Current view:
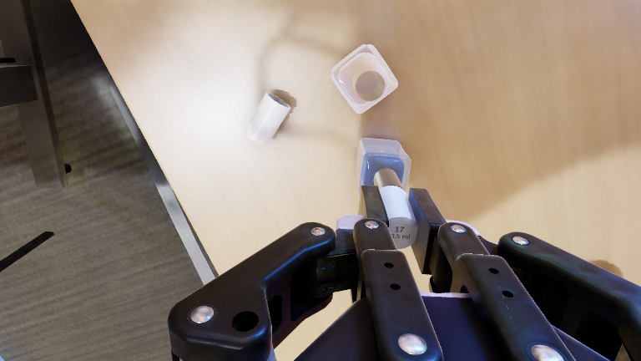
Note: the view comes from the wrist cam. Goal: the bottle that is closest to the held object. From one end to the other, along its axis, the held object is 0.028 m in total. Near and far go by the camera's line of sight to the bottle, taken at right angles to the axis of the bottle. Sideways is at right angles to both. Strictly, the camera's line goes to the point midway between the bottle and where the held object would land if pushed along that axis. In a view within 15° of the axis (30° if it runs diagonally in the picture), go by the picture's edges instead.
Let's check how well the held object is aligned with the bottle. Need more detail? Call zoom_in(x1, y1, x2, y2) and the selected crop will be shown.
zoom_in(330, 170, 430, 270)
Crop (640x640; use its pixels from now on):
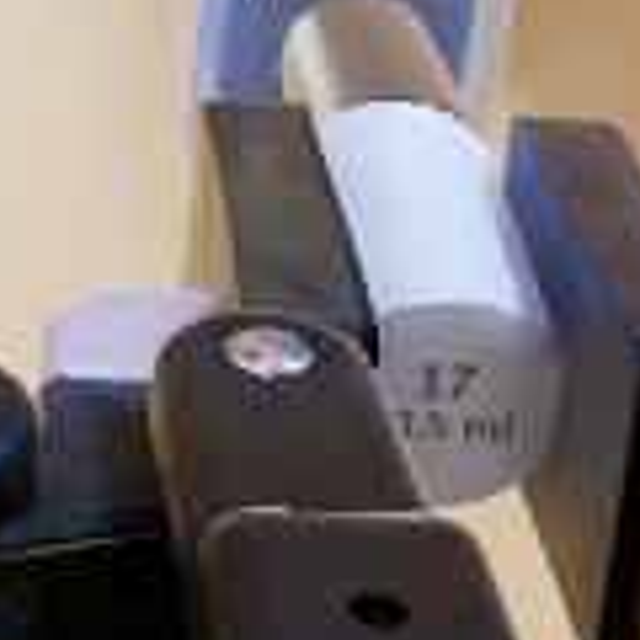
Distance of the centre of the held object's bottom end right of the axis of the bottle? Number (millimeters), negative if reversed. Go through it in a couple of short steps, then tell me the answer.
Leading end at [384, 204], bottle at [401, 175]
Gap along the axis ≈ 3.4 mm
Pushed straight on, it lands at [378, 186]
Its miss has a component of 25.5 px left
Scale that way ≈ 13.3 px/mm
Offset = 25.5 / 13.3 = 1.9 mm
=> -1.9
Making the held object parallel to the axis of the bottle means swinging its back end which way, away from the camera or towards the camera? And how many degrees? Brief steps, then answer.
Leading end at [384, 204]
20 mm back along its center line: [425, 346]
If it were straight, that would be at [428, 323]
The difference has a component of 20.5 px away from the camera
At about 13.36 px/mm, that's 20.5 / 13.36 = 1.5 mm
Its back end leans asin(1.5 / 20) = 4° that way, so its leading end points towards the camera
=> towards, 4°
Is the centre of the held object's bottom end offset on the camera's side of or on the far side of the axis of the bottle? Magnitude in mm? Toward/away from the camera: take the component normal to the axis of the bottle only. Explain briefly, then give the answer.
Leading end at [384, 204], bottle at [401, 175]
Gap along the axis ≈ 3.4 mm
Pushed straight on, it lands at [378, 186]
Its miss has a component of 2.4 px away from the camera
Scale that way ≈ 12.03 px/mm
Offset = 2.4 / 12.03 = 0.2 mm
=> far side, 0.2 mm
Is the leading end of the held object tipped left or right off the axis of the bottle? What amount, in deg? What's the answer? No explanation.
right, 2°
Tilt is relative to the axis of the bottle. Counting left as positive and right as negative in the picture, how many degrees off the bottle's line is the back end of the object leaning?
2°
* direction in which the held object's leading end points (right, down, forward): [0.04, -0.42, 0.91]
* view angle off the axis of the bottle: 24°
